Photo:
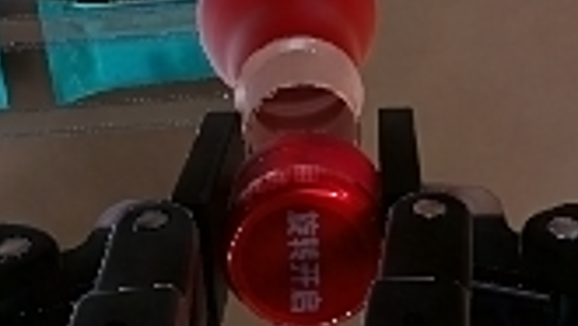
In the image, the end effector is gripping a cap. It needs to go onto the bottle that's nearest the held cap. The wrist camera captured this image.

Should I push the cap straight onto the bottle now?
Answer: Not yet. Tilt the cap's rear end 5° right and 3° to the far side, pivoting on its leading end. Move the cap 4.1 mm to the near side. Then push it straight on.
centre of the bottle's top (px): [303, 135]
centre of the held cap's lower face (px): [308, 201]
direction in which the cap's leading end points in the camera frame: [0.00, -0.21, 0.98]
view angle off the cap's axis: 29°
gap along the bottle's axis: 17.8 mm
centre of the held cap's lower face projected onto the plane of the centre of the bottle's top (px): [303, 153]
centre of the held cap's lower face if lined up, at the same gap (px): [309, 180]
